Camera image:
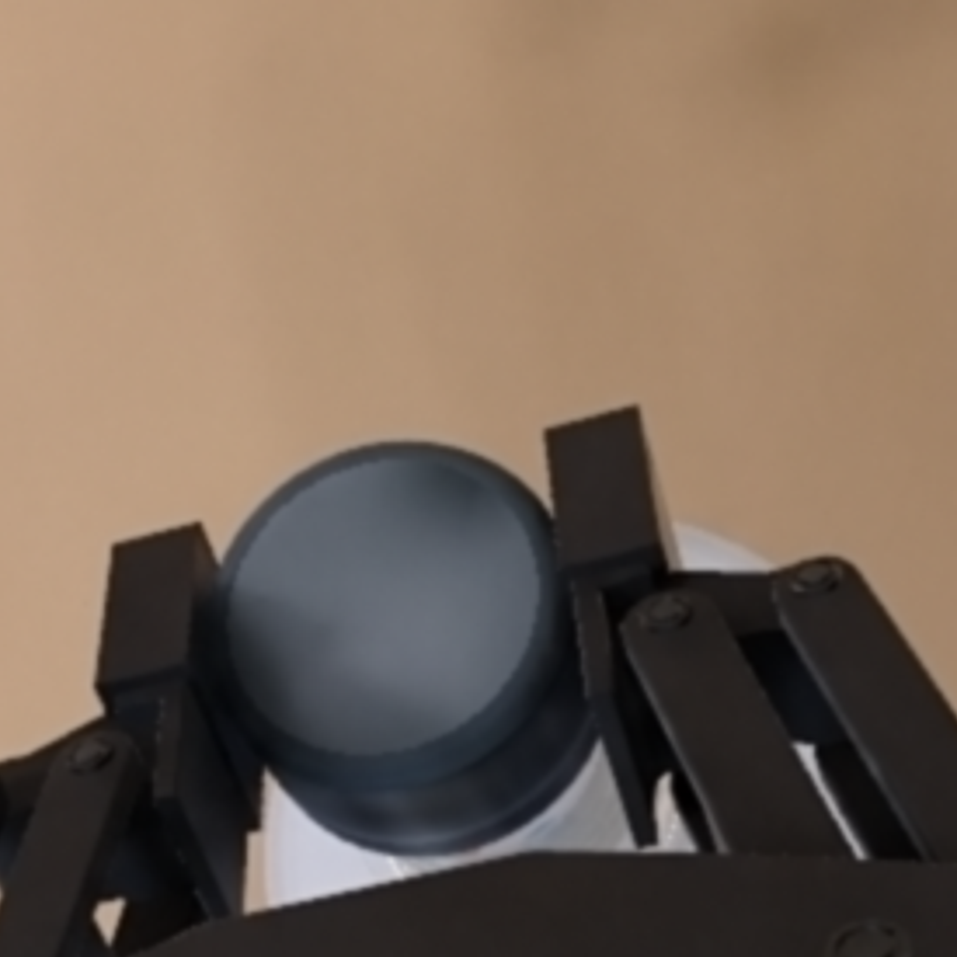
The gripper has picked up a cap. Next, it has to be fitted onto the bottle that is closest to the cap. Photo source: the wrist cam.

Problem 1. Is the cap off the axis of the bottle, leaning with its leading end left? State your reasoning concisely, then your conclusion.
Leading end at (433, 687)
10 mm back along its center line: (404, 641)
If it were straight, that would be at (399, 654)
The difference has a component of 5.2 px right
At about 11.88 px/mm, that's 5.2 / 11.88 = 0.4 mm
Its rear end leans asin(0.4 / 10) = 2° that way, so its leading end points left
Answer: Yes
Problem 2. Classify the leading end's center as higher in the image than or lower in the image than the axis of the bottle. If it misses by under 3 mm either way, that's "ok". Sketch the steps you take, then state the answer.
Leading end at (433, 687), bottle at (470, 730)
Gap along the axis ≈ 6.9 mm
Pushed straight on, it lands at (456, 708)
Its miss has a component of 23.0 px toward the top of the picture
Scale that way ≈ 11.03 px/mm
Offset = 23.0 / 11.03 = 2.1 mm
Answer: ok
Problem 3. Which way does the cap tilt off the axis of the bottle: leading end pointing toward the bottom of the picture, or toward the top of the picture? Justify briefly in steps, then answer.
Leading end at (433, 687)
10 mm back along its center line: (404, 641)
If it were straight, that would be at (399, 654)
The difference has a component of 12.0 px toward the top of the picture
At about 11.74 px/mm, that's 12.0 / 11.74 = 1.0 mm
Its rear end leans asin(1.0 / 10) = 6° that way, so its leading end points toward the bottom of the picture
Answer: Down
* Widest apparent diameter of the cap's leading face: 363 px
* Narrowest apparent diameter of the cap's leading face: 324 px
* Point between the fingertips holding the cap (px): (398, 569)
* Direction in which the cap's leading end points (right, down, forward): [0.31, 0.35, 0.88]
